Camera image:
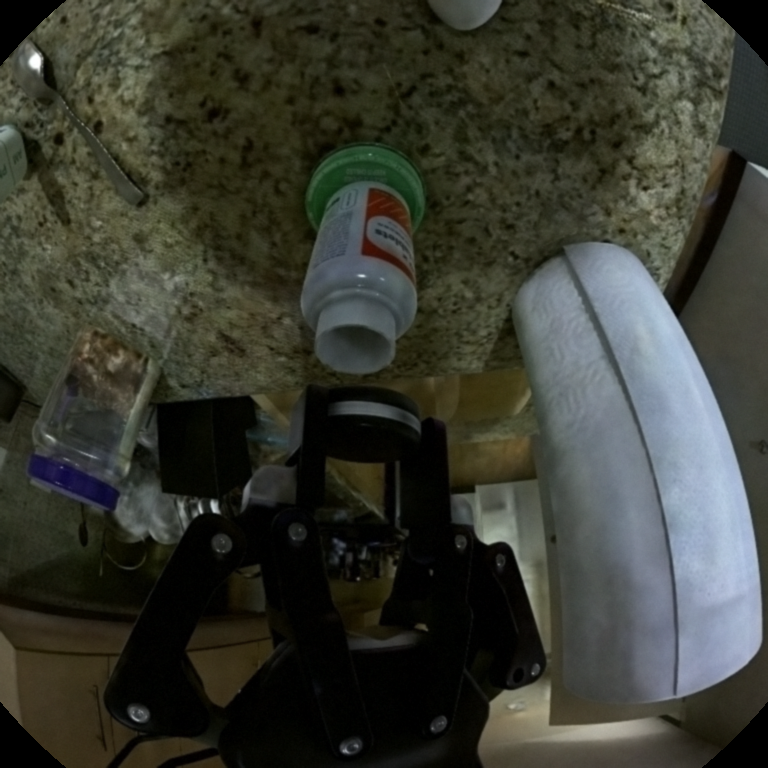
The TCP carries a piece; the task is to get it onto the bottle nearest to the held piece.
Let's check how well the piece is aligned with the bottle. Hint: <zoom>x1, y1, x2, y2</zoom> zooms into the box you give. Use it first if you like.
<zoom>260, 320, 440, 500</zoom>
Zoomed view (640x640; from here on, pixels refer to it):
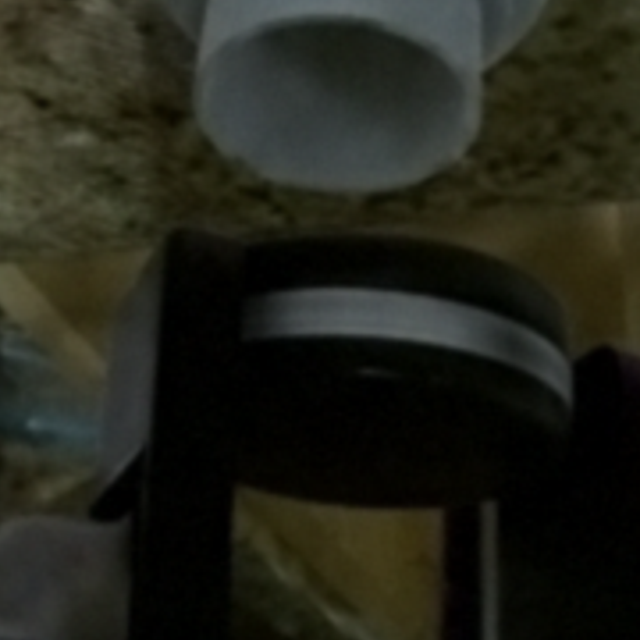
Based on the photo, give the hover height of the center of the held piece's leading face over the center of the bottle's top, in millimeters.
23.2 mm
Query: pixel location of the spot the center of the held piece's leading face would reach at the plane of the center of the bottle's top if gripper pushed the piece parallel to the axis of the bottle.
(382, 138)
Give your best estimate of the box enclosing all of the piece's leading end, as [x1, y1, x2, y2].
[178, 227, 570, 394]
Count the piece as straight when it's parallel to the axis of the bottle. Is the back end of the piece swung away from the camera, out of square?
Yes
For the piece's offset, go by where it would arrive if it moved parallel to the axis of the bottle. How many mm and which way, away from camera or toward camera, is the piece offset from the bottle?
4.2 mm away from the camera.
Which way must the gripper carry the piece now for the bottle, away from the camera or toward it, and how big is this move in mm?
Toward the camera, 4.2 mm.
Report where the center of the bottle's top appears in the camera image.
(336, 112)
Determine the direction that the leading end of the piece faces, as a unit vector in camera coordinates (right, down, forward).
[0.04, -0.87, 0.48]
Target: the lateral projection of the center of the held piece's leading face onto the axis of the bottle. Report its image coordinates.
(322, 300)
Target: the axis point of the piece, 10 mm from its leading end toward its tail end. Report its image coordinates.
(366, 415)
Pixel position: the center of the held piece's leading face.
(373, 323)
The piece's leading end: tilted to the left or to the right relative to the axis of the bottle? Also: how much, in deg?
Right, 1°
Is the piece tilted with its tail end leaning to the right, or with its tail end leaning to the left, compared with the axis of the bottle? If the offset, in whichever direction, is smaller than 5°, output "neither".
neither
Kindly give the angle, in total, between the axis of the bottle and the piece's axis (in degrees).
4°
